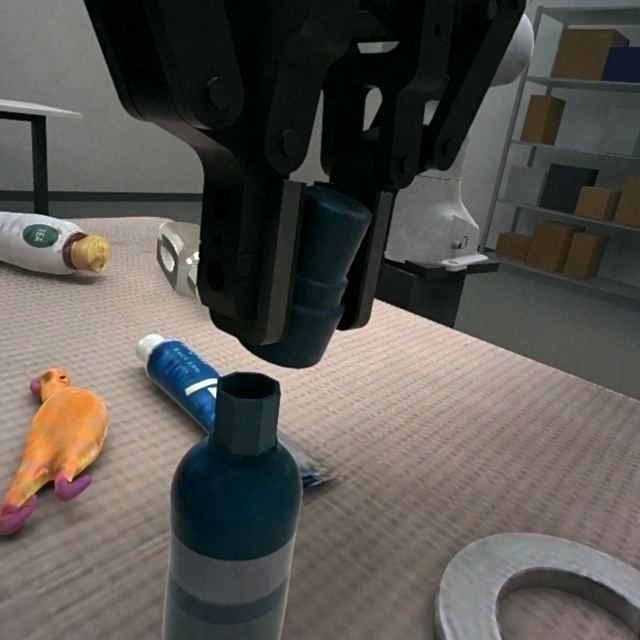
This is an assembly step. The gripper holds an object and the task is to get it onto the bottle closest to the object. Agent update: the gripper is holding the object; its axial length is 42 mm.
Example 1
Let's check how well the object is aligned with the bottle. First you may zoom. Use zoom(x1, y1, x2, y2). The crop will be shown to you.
zoom(120, 110, 480, 470)
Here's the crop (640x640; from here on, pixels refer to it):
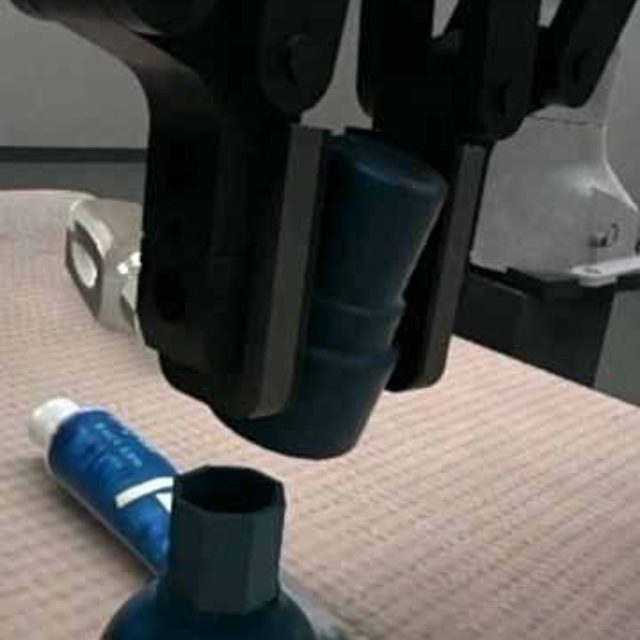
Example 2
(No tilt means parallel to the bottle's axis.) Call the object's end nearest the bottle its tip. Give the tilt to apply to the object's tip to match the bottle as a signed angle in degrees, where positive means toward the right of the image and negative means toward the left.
+12.1°
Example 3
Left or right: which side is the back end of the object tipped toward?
Right
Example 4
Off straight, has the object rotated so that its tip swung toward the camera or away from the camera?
Away from the camera
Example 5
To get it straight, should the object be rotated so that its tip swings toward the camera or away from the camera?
Toward the camera
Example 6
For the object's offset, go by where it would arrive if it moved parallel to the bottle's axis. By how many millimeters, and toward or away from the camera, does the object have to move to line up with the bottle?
3 mm away from the camera.
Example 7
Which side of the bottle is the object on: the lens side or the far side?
the lens side
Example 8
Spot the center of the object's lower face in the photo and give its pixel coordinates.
x=281, y=413
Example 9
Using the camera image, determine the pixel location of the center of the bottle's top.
x=229, y=490
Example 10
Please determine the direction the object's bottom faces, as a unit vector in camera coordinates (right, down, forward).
[-0.35, 0.82, 0.45]
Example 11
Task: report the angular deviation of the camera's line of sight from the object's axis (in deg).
59.4
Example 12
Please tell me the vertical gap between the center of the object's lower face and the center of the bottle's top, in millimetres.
15
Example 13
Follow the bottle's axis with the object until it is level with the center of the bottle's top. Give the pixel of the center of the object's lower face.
x=270, y=503
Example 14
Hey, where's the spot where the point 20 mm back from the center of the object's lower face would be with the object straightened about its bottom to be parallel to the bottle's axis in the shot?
x=296, y=285
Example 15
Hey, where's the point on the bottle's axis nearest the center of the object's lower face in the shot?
x=238, y=401
